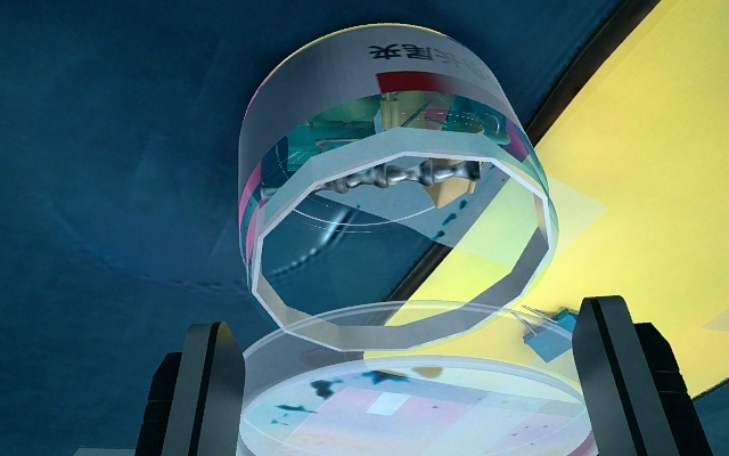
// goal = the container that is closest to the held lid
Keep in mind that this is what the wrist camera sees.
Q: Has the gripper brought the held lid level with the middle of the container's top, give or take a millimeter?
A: no

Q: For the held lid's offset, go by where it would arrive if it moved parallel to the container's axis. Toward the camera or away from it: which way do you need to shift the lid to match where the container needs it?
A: Toward

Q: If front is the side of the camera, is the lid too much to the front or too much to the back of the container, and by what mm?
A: Too much to the back, 10.6 mm.
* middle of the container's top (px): (406, 269)
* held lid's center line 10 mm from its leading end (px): (413, 436)

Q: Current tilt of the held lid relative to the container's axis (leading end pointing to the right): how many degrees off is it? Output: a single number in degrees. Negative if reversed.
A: +9

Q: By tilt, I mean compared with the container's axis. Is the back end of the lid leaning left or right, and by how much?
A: Left, 9°
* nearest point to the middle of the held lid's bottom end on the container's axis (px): (432, 377)
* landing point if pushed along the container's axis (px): (388, 294)

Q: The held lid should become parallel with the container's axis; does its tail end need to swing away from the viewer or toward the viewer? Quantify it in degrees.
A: 1° toward

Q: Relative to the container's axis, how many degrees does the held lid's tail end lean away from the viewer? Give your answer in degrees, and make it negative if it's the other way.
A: +1
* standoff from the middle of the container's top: 37.8 mm
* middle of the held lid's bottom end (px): (411, 400)
